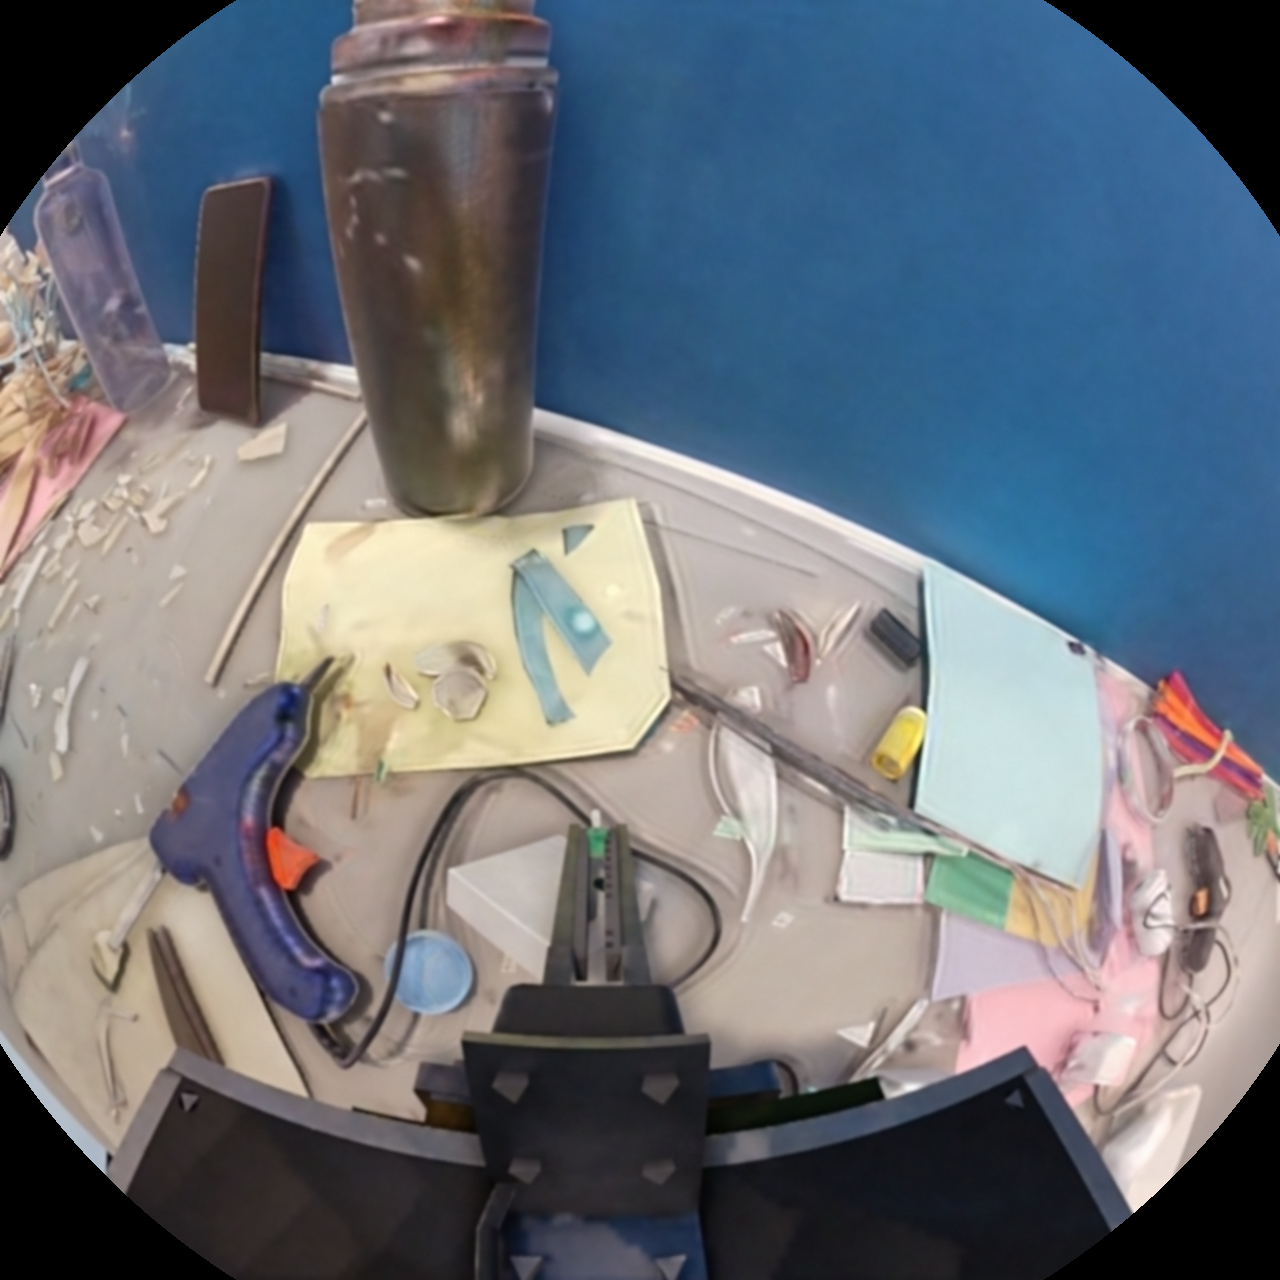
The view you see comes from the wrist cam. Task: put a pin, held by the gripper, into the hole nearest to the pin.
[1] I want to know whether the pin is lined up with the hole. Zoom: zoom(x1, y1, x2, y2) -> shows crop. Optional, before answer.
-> zoom(530, 770, 660, 900)
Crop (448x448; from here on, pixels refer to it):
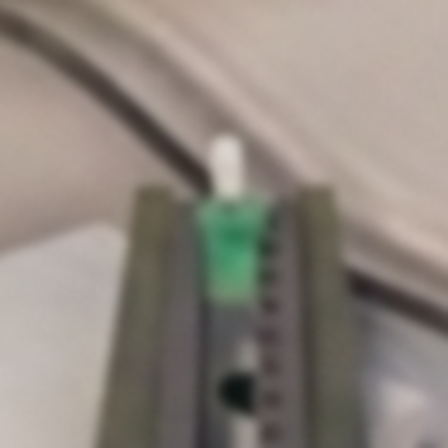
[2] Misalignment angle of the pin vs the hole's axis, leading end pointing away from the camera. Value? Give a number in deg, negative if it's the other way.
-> 12
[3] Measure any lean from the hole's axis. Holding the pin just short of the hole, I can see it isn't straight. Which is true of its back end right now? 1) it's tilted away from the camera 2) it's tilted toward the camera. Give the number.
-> 2
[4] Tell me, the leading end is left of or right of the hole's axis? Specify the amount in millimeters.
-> left, 5.2 mm
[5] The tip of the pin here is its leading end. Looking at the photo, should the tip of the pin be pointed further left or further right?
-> It should be pointed further left.
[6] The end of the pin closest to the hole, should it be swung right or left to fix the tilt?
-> It should be swung left.
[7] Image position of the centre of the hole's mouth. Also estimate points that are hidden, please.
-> (270, 397)
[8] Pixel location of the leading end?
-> (237, 284)
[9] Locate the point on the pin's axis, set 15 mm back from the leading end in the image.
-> (227, 156)
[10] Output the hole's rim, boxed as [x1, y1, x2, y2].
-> [227, 374, 313, 420]
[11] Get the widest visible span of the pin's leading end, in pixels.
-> 74 px
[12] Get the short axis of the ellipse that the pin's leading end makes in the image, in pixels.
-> 45 px
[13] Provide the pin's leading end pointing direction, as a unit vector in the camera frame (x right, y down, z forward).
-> [0.02, 0.96, 0.27]
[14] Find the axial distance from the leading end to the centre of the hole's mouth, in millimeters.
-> 10.9 mm
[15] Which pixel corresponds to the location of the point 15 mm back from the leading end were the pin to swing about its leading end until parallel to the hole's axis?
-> (264, 144)
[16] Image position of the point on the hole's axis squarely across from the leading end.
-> (289, 302)
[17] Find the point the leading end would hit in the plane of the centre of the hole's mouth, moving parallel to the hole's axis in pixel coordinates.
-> (219, 378)
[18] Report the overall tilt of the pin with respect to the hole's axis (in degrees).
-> 16°
